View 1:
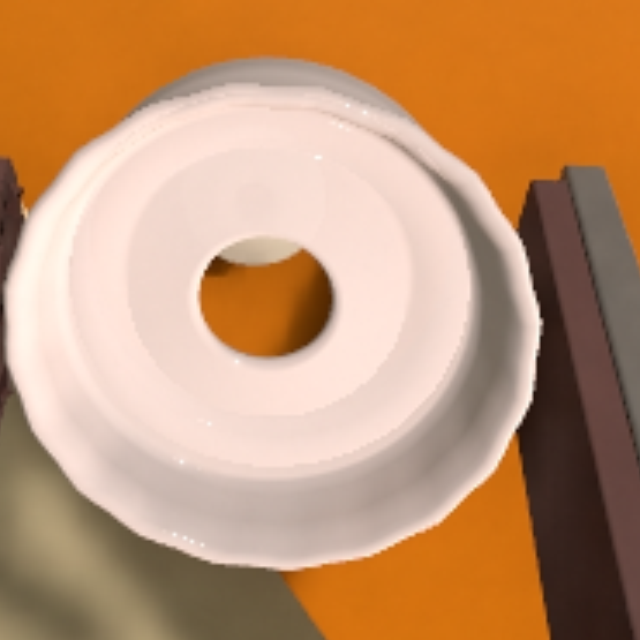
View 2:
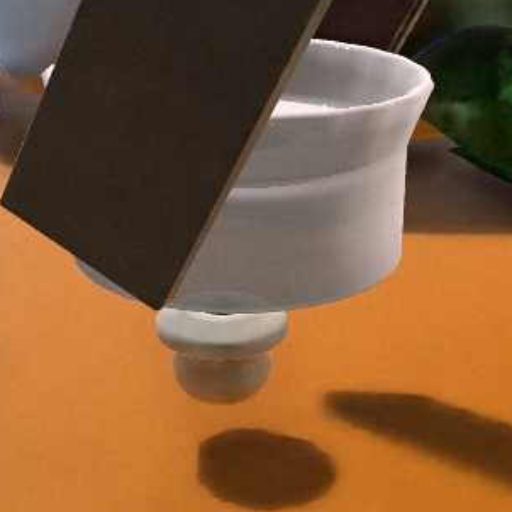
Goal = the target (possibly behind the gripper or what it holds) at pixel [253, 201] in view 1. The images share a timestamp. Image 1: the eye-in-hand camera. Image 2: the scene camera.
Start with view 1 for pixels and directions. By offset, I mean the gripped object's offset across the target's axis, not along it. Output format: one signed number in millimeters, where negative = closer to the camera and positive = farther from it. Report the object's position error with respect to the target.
1.9

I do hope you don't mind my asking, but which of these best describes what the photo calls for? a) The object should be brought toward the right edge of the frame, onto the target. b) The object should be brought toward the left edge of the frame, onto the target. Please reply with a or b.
b
